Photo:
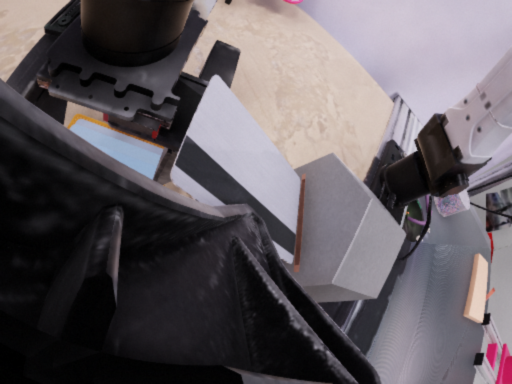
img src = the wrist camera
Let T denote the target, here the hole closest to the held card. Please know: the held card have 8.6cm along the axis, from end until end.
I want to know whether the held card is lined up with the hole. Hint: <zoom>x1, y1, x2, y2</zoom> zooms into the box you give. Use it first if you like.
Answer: <zoom>150, 50, 410, 310</zoom>
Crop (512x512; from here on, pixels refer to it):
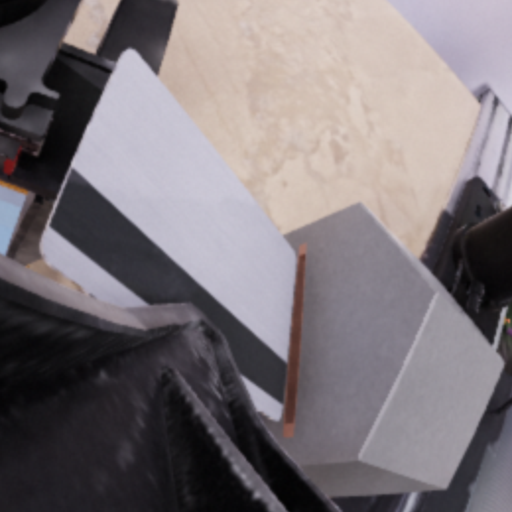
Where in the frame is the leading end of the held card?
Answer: (288, 333)
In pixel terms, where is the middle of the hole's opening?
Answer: (296, 333)
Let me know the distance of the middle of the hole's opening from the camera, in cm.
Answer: 16.0 cm
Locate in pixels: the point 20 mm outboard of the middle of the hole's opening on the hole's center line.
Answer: (252, 307)
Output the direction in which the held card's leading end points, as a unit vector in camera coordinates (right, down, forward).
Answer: [0.52, 0.49, 0.69]
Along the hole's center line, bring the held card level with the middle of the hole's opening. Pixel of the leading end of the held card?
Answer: (303, 342)
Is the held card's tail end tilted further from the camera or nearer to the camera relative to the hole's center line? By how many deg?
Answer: Nearer, 12 degrees
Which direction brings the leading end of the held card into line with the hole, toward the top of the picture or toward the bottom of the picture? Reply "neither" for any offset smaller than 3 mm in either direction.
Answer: neither
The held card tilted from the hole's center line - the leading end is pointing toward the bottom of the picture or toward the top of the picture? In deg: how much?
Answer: Down, 9 degrees
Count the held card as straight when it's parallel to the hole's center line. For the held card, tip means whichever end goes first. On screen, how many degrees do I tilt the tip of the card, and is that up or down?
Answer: 9°, up
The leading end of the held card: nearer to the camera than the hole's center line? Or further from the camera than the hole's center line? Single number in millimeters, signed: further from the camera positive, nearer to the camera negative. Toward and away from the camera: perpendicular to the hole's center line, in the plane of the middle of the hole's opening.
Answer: -4.7
